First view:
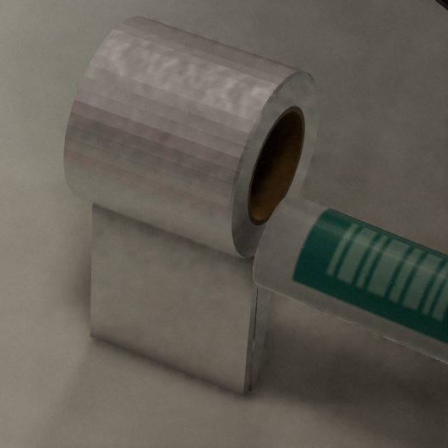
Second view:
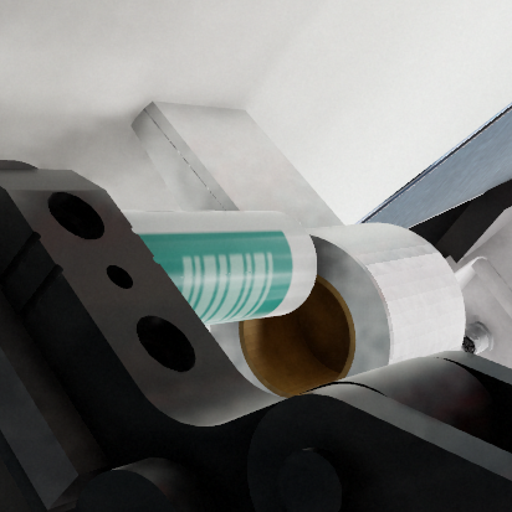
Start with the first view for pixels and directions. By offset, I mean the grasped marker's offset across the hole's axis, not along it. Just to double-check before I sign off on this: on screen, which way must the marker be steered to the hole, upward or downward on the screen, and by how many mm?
Upward, 12.0 mm
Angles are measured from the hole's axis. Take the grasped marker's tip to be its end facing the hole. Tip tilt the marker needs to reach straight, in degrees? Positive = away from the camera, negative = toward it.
+3°
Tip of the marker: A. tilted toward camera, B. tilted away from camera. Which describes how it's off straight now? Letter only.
A
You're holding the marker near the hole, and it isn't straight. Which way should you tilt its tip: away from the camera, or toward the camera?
away
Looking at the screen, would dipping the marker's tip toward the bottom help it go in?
Yes
